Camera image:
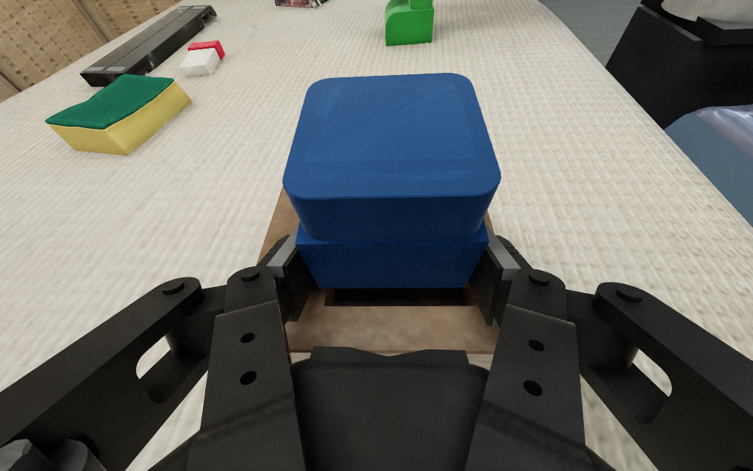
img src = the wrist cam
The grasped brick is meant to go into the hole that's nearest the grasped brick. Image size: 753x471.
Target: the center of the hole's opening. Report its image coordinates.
(397, 244)

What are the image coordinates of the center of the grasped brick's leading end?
(390, 228)

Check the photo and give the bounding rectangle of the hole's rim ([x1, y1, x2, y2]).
[324, 196, 476, 306]

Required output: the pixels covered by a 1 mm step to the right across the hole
2.0

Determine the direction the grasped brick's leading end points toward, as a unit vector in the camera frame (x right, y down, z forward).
[0.05, 0.54, 0.84]

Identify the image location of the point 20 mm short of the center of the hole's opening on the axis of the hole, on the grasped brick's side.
(397, 217)

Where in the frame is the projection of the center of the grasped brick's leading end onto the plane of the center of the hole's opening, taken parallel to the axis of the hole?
(390, 232)

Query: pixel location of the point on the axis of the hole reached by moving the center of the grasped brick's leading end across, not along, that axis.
(397, 239)

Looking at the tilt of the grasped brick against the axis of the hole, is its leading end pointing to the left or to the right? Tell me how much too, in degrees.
Left, 1 degree

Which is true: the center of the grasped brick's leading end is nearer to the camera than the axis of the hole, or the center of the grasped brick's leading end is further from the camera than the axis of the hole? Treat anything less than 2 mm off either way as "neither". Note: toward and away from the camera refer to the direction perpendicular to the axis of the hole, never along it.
Further

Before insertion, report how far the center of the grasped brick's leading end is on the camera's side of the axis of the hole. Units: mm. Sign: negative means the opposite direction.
-7

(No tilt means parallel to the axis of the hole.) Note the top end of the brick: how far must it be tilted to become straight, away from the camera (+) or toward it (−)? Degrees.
4°

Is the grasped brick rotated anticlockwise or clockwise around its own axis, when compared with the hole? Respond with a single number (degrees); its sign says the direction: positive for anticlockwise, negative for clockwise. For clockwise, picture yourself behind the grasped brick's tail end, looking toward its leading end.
0

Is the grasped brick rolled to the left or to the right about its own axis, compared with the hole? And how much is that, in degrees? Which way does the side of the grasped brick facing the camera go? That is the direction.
0 degrees

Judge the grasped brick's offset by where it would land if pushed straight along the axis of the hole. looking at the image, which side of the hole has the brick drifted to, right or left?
left

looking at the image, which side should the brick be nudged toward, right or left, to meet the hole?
right

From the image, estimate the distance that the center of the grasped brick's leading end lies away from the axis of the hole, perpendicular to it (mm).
8 mm
